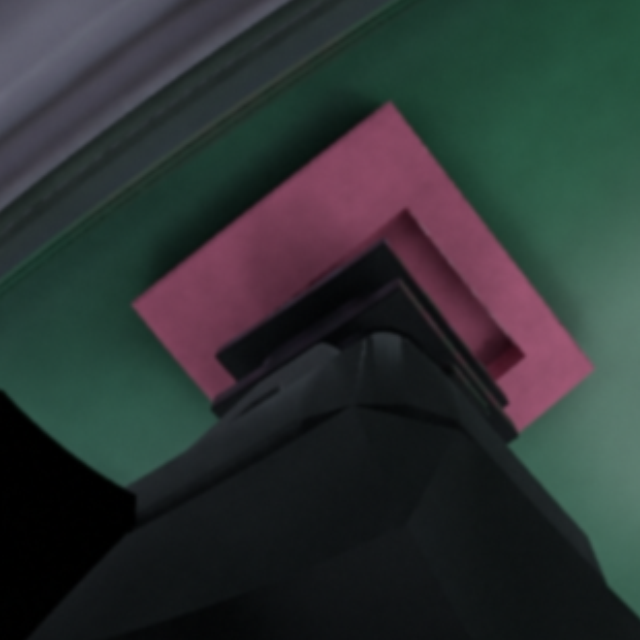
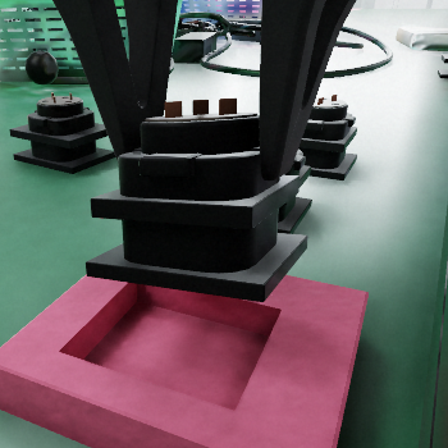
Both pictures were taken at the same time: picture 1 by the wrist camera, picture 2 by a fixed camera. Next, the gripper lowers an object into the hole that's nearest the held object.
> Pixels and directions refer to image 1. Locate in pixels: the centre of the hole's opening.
[395, 342]
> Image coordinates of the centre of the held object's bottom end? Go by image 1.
[364, 376]
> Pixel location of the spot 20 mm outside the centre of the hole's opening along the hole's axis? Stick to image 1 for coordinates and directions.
[407, 369]
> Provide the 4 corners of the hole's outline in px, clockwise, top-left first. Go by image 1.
[256, 323], [407, 205], [526, 355], [384, 466]
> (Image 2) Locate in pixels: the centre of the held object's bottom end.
[201, 262]
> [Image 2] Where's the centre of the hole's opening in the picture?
[175, 329]
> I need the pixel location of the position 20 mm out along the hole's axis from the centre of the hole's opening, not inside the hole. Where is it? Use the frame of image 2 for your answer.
[177, 263]
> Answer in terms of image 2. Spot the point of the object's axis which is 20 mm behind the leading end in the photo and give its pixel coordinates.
[201, 184]
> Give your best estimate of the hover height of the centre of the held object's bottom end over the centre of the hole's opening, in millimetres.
17
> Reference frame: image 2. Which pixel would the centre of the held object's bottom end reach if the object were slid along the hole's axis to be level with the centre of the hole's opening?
[198, 317]
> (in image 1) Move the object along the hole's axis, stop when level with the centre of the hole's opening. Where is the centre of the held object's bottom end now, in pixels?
[359, 352]
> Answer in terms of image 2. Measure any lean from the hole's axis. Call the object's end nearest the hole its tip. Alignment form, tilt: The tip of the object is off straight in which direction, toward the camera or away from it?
The tip is off straight by 10.6° toward the camera.
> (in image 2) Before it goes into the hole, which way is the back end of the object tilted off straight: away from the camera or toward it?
The back end is tilted 10.6° away from the camera.
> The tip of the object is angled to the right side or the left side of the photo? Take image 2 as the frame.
It is angled to the right side.
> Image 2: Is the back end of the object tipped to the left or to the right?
left
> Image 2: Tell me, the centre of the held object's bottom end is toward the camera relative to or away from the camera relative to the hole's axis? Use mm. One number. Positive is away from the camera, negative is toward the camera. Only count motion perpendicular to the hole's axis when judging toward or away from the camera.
6
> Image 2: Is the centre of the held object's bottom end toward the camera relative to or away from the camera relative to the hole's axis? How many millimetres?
6 mm away
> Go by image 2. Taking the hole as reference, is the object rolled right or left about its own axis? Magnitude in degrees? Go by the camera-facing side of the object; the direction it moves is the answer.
2.0° left
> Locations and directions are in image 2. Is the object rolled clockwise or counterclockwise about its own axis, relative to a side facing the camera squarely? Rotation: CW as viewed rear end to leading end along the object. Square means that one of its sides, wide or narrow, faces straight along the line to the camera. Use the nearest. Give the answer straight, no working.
Clockwise
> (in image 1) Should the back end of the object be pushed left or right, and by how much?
Right, 5.8°
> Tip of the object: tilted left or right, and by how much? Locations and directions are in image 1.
Right by 5.8°
